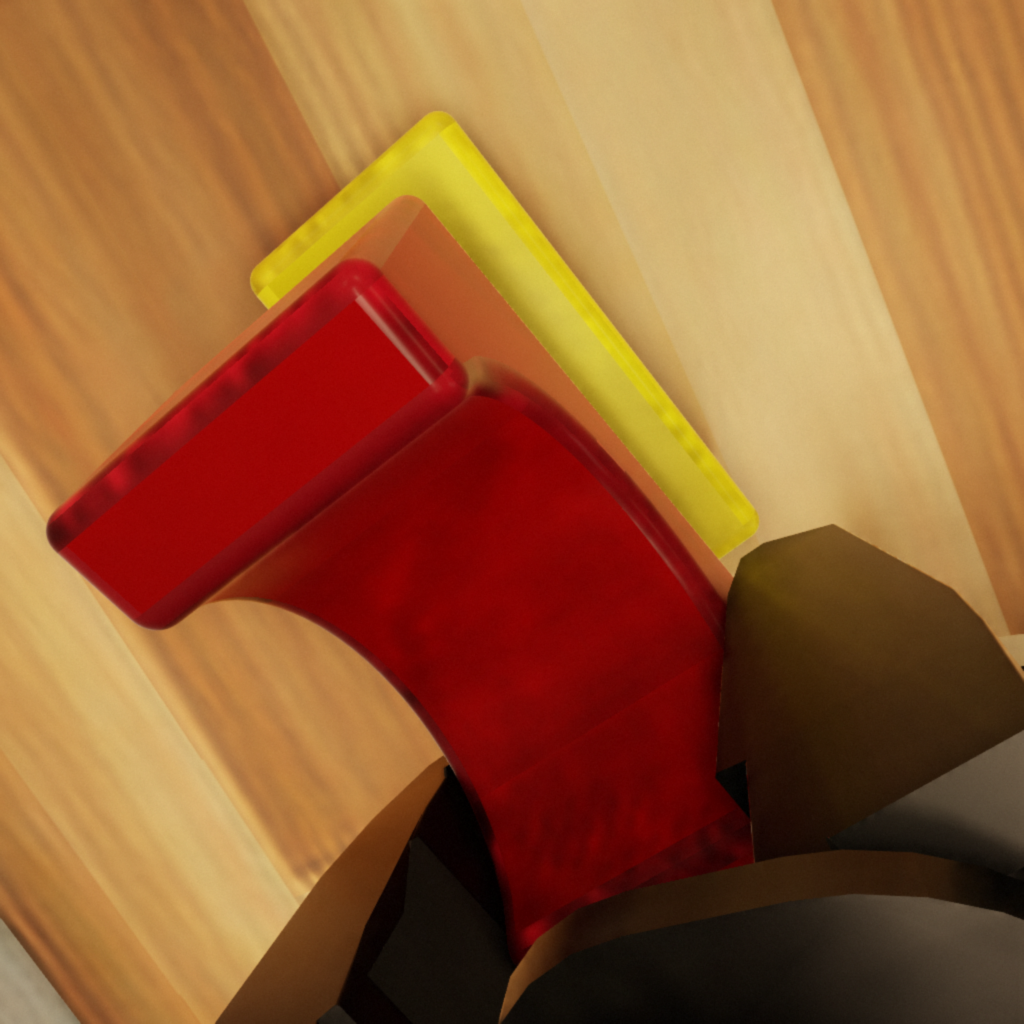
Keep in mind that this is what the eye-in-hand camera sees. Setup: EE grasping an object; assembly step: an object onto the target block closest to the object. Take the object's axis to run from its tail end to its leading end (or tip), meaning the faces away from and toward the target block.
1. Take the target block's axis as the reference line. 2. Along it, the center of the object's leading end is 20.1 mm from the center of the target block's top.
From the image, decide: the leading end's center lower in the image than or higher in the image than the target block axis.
Lower
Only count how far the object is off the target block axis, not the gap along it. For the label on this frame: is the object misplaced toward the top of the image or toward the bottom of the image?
Bottom
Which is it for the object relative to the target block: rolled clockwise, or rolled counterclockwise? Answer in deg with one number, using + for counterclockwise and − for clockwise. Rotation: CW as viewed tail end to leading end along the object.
0.4
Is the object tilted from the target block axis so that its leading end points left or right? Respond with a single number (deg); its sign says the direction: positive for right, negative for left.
1.6
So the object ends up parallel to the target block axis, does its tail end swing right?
Yes
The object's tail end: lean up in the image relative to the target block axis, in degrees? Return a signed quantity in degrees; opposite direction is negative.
-7.6
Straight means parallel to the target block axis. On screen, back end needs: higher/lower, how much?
Higher, 7.6°
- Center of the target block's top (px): (512, 409)
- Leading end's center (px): (503, 533)
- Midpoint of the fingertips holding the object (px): (648, 736)
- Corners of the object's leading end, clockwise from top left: (171, 395), (412, 182), (805, 659), (572, 800)
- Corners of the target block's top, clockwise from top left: (239, 279), (438, 103), (767, 530), (575, 668)
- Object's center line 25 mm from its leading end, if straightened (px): (497, 644)
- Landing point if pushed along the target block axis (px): (506, 477)
